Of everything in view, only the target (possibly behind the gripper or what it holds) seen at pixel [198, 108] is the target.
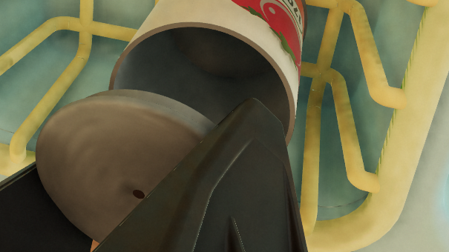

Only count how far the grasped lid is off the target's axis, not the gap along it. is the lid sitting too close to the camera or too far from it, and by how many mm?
too far from the camera, 3.7 mm
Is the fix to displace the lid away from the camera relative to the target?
No
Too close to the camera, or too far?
Too far.
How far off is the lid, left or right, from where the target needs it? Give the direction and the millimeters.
4.8 mm left
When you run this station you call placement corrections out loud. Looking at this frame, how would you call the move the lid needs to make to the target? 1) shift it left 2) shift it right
2
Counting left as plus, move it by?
-4.8 mm
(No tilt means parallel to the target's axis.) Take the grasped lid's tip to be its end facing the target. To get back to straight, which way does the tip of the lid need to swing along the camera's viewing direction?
Away from the camera
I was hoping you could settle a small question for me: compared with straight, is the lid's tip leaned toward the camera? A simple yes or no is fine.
Yes
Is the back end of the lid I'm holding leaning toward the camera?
No.
